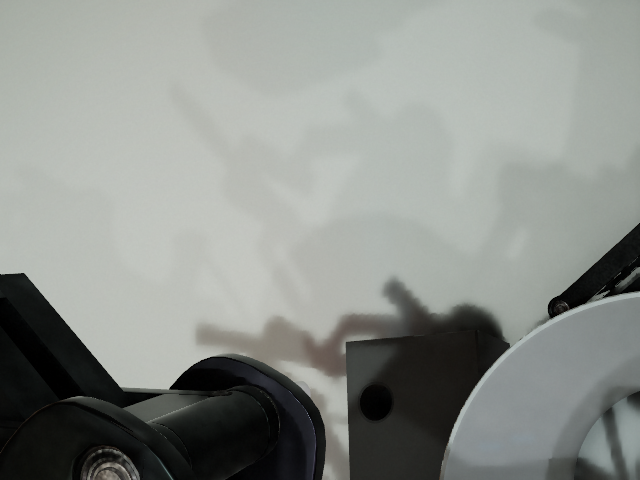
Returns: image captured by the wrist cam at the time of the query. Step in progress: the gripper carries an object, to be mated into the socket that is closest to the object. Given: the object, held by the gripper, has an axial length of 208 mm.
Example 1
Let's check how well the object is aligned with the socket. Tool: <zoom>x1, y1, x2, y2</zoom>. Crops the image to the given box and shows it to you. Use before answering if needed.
<zoom>250, 280, 420, 450</zoom>
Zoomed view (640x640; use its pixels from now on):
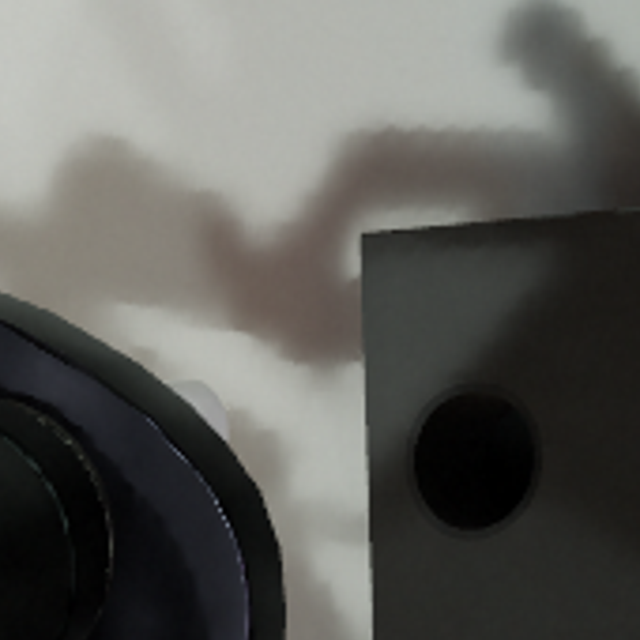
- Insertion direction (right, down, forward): [0.47, 0.23, 0.85]
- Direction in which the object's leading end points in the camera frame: [0.59, 0.09, 0.80]

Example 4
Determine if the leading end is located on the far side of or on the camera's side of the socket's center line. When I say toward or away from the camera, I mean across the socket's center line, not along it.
Far side
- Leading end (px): (187, 434)

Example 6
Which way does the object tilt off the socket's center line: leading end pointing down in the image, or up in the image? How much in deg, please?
Up, 8°

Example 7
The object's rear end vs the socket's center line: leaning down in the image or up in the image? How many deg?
Down, 8°
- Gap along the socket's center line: 29 mm
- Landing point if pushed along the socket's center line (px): (365, 449)
